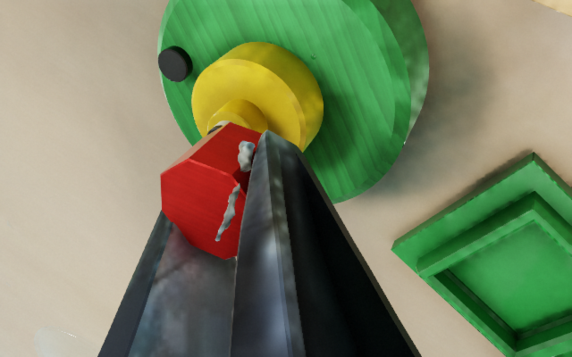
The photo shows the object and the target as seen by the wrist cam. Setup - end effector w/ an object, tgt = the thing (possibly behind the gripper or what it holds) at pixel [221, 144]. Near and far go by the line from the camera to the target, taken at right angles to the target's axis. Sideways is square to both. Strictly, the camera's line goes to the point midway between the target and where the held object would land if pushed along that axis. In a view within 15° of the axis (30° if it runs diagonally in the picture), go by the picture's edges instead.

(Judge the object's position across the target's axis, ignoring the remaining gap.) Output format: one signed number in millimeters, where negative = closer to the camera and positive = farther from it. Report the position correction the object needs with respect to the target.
8.1
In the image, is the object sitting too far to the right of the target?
Yes
